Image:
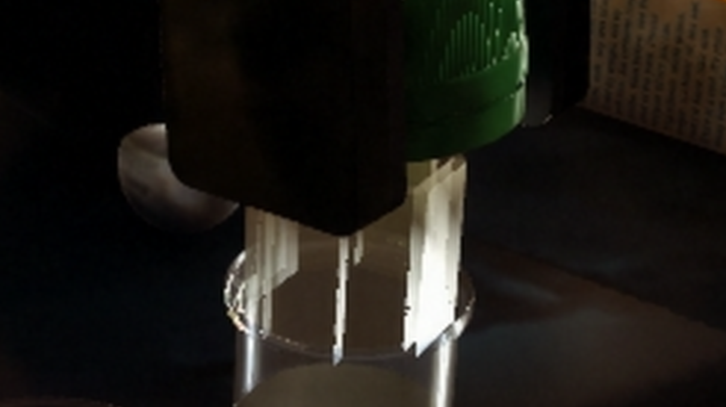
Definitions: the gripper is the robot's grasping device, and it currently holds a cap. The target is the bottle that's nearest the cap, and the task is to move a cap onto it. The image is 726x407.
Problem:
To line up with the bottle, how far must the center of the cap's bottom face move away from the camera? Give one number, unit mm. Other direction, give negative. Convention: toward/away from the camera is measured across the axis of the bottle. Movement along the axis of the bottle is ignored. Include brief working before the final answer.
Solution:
Leading end at (393, 114), bottle at (357, 150)
Gap along the axis ≈ 3.5 mm
Pushed straight on, it lands at (391, 147)
Its miss has a component of 5.0 px farther from the camera
Scale that way ≈ 4.5 px/mm
Offset = 5.0 / 4.5 = 1.1 mm
So: -1.1

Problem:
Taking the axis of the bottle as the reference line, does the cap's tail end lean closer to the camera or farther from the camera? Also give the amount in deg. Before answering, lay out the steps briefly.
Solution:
If it were straight, the cap would be seen about 66° from end-on
It's seen about 68° from end-on
Its tail end leans 68 - 66 = 2° farther from the camera, so its leading end points closer to the camera
So: 2° farther

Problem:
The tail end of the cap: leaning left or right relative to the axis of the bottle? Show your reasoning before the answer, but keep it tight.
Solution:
Leading end at (393, 114)
10 mm back along its center line: (386, 14)
If it were straight, that would be at (399, 16)
The difference has a component of 13.1 px left
At about 10.78 px/mm, that's 13.1 / 10.78 = 1.2 mm
Its tail end leans asin(1.2 / 10) = 7° that way, so its leading end points right
So: Left
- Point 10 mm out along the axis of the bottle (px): (362, 53)
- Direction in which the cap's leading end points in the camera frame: [0.07, 0.93, 0.35]
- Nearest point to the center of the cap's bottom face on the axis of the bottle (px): (358, 117)
